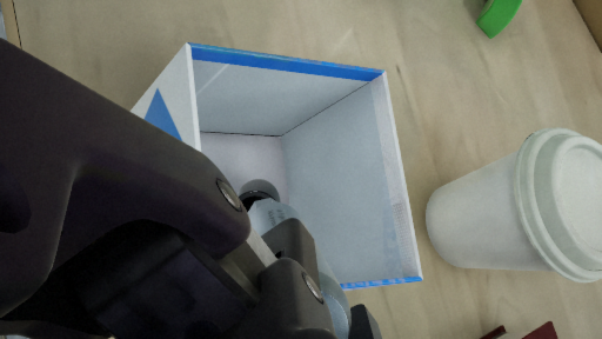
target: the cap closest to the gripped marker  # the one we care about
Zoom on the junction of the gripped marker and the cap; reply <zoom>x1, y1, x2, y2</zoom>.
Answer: <zoom>200, 130, 320, 250</zoom>
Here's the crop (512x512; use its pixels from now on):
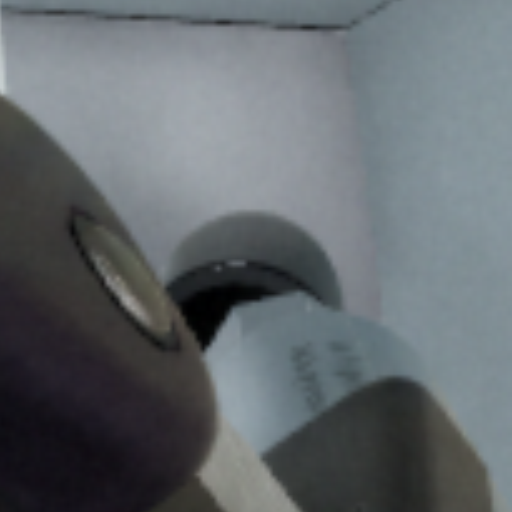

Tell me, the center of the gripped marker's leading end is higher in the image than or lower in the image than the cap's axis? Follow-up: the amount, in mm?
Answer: higher, 4 mm

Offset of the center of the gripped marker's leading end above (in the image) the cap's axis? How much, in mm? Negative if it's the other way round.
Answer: 4

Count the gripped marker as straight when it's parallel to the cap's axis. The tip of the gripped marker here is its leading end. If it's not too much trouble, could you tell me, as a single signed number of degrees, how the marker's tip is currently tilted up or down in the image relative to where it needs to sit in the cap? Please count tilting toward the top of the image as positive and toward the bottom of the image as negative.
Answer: -3°

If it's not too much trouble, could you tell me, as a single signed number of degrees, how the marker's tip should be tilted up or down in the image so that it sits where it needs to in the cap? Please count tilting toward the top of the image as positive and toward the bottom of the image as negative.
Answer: +3°

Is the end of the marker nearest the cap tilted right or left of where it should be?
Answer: left

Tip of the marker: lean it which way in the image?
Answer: Right
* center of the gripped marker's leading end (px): (286, 377)
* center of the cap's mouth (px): (236, 369)
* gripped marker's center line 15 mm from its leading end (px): (294, 410)
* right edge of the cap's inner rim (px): (325, 368)
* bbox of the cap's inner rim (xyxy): [148, 283, 324, 454]
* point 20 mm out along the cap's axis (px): (226, 420)

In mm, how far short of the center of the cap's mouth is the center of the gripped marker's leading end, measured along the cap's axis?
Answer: Hard to tell when looking along the axis: probably 14 to 41 mm. A side view would settle it.
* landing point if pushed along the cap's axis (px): (291, 329)
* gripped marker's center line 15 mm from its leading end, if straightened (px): (281, 418)
